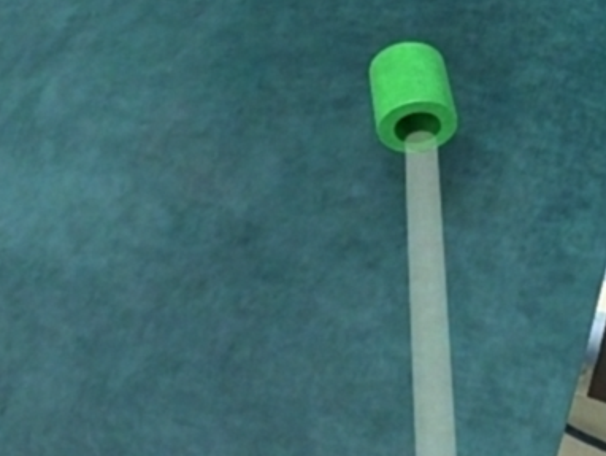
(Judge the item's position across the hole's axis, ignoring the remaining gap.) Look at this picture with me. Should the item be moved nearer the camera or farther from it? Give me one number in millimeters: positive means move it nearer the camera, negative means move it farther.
+4 mm
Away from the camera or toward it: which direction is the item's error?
Away from the camera.
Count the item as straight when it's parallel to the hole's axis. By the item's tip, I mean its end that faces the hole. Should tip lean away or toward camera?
toward
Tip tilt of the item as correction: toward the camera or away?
As correction, the tip should be tilted 3.7° toward the camera.
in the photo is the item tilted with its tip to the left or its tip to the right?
right
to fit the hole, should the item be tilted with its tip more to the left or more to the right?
left
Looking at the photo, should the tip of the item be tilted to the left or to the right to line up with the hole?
To the left.
